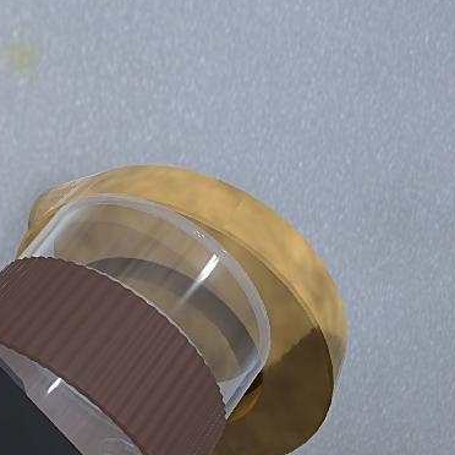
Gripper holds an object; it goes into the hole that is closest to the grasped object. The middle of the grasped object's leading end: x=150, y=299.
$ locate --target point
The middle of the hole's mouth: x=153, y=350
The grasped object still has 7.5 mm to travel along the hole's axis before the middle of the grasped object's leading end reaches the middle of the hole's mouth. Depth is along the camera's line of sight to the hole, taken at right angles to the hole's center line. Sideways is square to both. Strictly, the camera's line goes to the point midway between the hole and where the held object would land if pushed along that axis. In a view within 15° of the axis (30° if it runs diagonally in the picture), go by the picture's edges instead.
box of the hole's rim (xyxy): [59, 258, 262, 426]
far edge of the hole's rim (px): x=117, y=398
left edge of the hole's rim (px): x=63, y=288
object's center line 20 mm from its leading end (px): x=112, y=348
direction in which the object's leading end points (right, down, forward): [0.54, -0.66, 0.53]
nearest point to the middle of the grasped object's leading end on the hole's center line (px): x=143, y=365
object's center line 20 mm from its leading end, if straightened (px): x=117, y=345
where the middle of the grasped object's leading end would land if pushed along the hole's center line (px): x=161, y=284
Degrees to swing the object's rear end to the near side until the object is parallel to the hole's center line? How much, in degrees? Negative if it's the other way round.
8
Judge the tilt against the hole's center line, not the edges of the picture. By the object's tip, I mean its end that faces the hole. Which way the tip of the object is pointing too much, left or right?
It points too much to the right.
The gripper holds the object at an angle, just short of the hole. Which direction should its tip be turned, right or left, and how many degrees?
Left, 2 degrees
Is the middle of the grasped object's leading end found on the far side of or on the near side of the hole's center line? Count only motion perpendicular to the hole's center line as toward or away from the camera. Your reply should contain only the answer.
near side
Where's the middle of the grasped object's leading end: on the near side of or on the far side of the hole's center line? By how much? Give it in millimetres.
27 mm to the near side
